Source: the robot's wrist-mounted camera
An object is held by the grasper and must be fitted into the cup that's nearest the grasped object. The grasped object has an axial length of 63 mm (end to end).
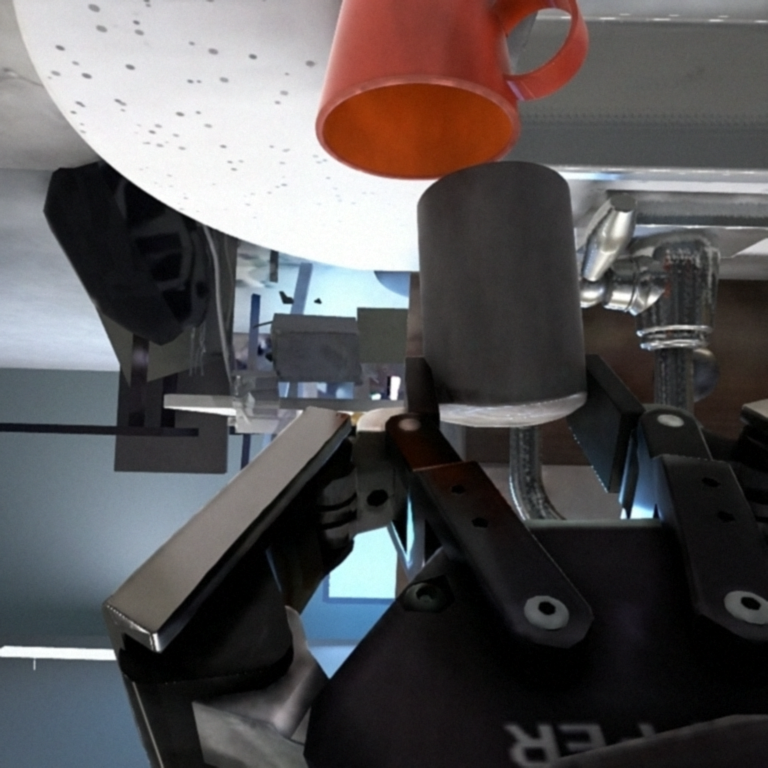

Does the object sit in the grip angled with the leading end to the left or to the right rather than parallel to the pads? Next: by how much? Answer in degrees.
1° left
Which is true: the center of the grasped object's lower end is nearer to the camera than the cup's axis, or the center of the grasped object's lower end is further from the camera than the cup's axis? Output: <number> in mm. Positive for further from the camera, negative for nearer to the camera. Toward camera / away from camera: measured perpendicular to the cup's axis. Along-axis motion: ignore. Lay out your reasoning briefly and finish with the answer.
Leading end at (491, 202), cup at (416, 138)
Gap along the axis ≈ 18.0 mm
Pushed straight in, it lands at (492, 142)
Its miss has a component of 5.7 px further from the camera
Scale that way ≈ 1.7 px/mm
Offset = 5.7 / 1.7 = 3.4 mm
=> 3.4
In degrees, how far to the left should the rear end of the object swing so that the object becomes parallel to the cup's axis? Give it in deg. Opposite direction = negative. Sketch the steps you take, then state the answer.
Leading end at (491, 202)
50 mm back along its center line: (504, 371)
If it were straight, that would be at (489, 375)
The difference has a component of 13.1 px to the right
At about 3.69 px/mm, that's 13.1 / 3.69 = 3.6 mm
Its rear end leans asin(3.6 / 50) = 4° that way, so its leading end points to the left
=> 4
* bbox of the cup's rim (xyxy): [323, 85, 512, 178]
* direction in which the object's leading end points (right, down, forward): [-0.03, -0.98, 0.21]
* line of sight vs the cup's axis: 63°
